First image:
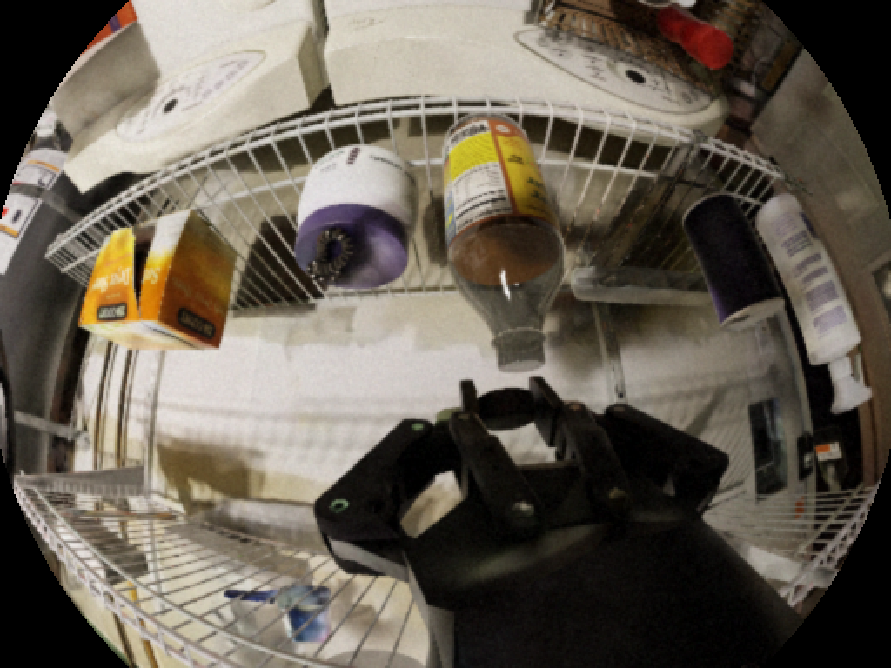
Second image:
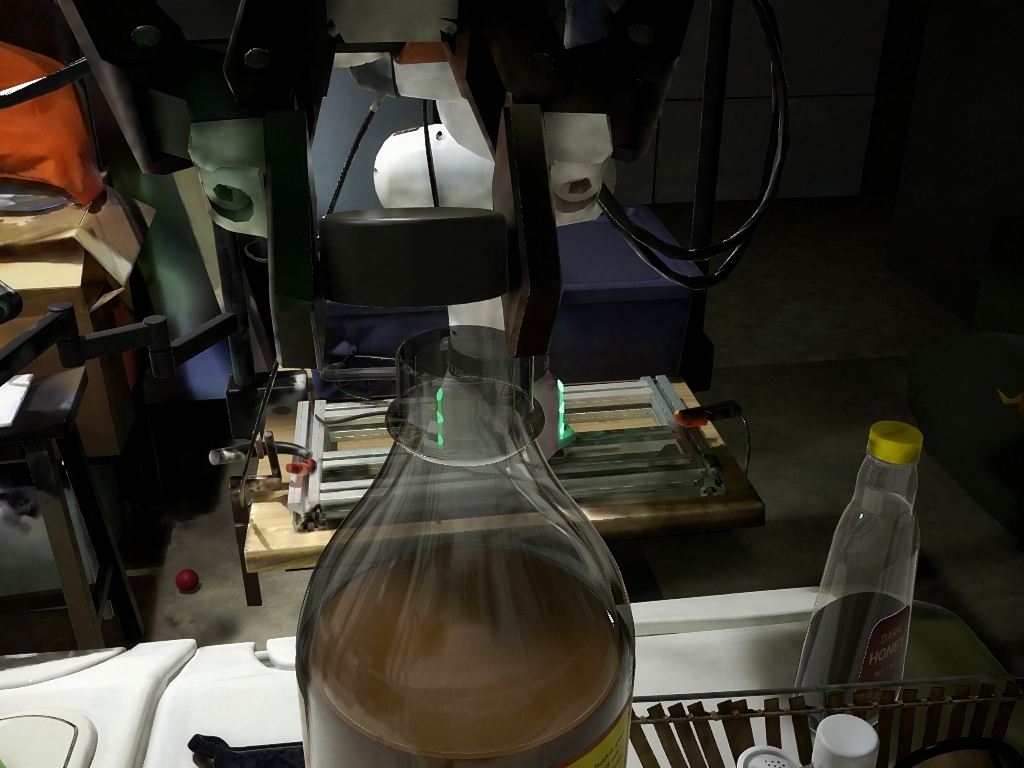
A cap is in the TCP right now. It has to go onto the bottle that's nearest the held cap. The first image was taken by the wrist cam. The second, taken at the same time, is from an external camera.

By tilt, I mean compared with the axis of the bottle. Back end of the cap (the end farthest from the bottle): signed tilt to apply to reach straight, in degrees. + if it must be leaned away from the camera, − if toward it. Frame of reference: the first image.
12°

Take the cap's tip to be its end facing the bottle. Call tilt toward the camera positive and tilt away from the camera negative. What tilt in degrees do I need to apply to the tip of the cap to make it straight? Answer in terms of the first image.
+12°

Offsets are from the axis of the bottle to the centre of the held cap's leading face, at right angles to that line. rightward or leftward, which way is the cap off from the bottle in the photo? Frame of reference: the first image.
leftward

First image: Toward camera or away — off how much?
6.5 mm away from the camera.

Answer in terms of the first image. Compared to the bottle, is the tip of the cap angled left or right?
Left.
